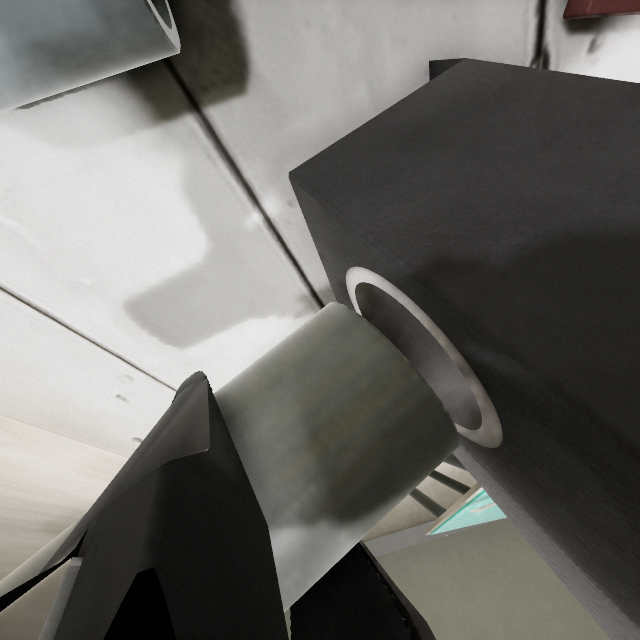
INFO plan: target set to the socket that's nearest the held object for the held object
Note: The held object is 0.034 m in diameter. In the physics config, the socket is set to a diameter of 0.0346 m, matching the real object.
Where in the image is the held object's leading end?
(385, 370)
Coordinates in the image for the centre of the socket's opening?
(406, 353)
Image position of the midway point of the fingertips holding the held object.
(247, 427)
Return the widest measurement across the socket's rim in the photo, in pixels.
188
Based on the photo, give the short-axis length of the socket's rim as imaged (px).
48
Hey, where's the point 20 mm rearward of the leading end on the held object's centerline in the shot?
(304, 439)
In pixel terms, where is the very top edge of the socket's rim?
(354, 290)
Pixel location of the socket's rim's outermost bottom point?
(469, 429)
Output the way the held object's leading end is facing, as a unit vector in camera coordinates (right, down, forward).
[0.78, -0.61, 0.13]
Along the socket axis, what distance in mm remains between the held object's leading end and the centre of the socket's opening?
5.9 mm
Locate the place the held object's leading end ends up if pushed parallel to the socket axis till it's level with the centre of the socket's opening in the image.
(408, 352)
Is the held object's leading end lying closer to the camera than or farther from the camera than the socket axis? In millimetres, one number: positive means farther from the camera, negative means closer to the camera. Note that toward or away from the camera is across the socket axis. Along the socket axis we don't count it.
-1.7
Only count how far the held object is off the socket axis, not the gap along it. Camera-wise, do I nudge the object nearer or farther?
farther
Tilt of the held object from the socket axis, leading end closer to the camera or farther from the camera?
farther
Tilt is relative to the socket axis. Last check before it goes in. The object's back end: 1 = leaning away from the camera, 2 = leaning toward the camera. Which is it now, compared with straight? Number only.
2
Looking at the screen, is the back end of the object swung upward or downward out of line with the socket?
downward
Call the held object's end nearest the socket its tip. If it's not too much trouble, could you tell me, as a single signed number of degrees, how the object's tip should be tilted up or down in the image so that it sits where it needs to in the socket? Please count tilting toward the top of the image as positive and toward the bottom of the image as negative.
-4°
